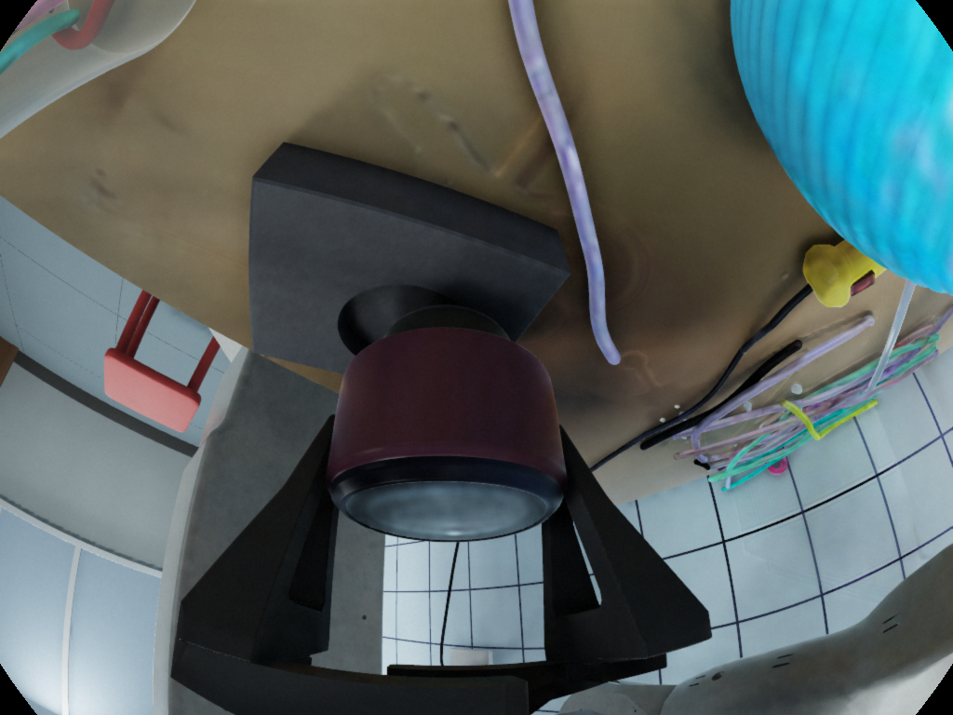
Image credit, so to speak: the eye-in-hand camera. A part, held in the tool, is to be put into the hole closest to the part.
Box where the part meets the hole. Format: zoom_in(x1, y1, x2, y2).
zoom_in(230, 160, 650, 580)
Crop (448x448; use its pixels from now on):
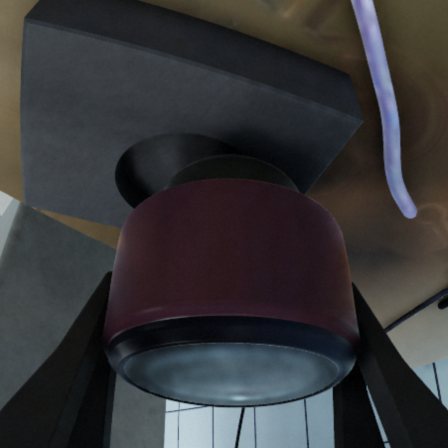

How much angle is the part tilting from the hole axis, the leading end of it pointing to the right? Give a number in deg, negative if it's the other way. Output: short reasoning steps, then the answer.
Leading end at (231, 201)
50 mm back along its center line: (230, 332)
If it were straight, that would be at (229, 337)
The difference has a component of 0.1 px to the left
At about 3.5 px/mm, that's 0.1 / 3.5 = 0.0 mm
Its back end leans asin(0.0 / 50) = 0° that way
Answer: 0

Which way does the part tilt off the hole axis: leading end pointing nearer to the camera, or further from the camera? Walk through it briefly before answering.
If it were straight, the part would be seen about 52° from end-on
It's seen about 47° from end-on
Its back end leans 52 - 47 = 5° nearer to the camera, so its leading end points further from the camera
Answer: further

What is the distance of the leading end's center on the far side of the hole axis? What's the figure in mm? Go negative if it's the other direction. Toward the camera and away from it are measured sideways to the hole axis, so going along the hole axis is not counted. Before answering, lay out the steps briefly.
Leading end at (231, 201), hole at (186, 186)
Gap along the axis ≈ 1.8 mm
Pushed straight in, it lands at (231, 197)
Its miss has a component of 7.6 px further from the camera
Scale that way ≈ 1.82 px/mm
Offset = 7.6 / 1.82 = 4.2 mm
Answer: 4.2
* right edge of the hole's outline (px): (259, 191)
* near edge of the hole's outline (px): (187, 131)
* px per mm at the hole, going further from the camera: 1.9
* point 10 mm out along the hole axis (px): (184, 209)
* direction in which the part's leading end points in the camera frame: [-0.04, -0.75, 0.66]
